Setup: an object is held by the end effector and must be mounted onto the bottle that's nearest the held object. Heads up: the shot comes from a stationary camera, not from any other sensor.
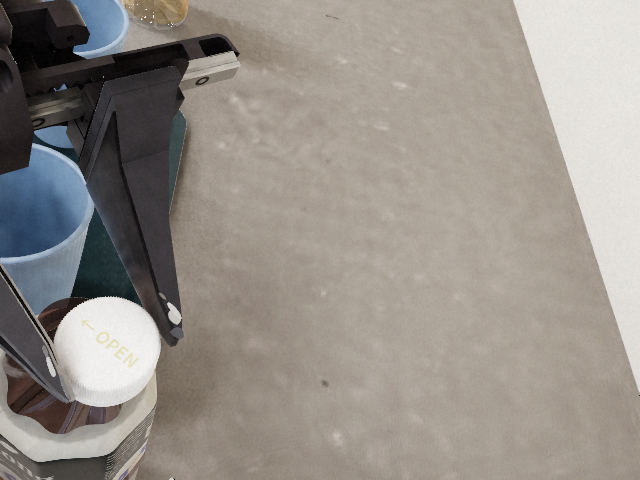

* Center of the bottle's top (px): [74, 330]
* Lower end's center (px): [105, 359]
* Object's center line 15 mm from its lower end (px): [109, 341]
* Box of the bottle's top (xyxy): [32, 296, 114, 366]
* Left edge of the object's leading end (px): [53, 360]
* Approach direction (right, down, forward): [-0.30, 0.56, 0.77]
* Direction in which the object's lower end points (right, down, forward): [-0.34, 0.50, 0.79]
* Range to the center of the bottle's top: 21.5 cm
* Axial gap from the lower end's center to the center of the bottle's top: 3 mm
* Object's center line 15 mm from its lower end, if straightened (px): [107, 338]
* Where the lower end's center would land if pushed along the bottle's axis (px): [105, 363]
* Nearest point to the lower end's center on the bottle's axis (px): [74, 326]
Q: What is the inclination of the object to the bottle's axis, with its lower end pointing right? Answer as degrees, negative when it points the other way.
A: -1.8
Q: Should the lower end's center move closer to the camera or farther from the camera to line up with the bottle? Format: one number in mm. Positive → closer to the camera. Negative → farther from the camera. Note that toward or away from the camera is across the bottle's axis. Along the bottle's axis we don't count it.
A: -12
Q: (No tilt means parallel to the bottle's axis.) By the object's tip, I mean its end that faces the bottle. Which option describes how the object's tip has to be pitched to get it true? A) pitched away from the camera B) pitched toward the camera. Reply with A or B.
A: B
